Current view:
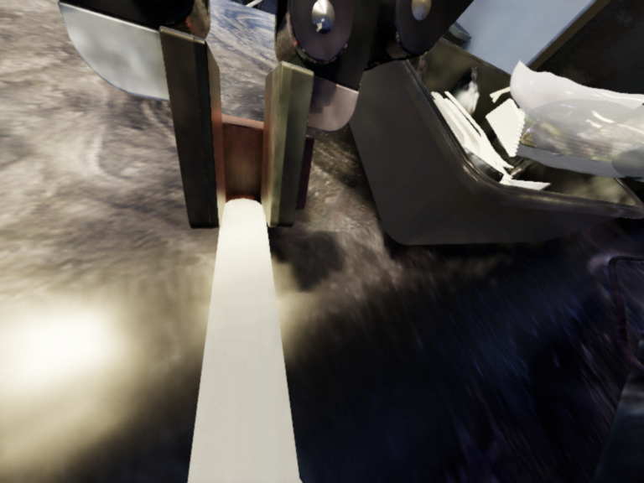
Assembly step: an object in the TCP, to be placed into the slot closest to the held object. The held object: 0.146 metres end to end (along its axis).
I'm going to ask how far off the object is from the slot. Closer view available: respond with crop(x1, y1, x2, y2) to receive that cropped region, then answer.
crop(170, 150, 310, 290)
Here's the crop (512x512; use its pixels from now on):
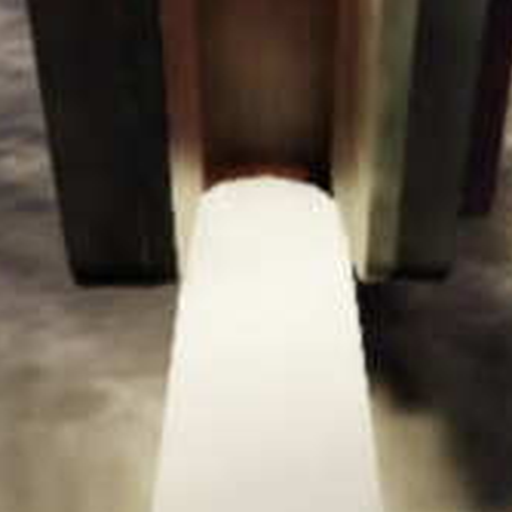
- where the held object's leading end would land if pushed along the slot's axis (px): [266, 165]
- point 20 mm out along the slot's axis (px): [246, 260]
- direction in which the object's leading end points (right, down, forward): [-0.34, -0.53, 0.78]
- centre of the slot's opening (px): [244, 170]
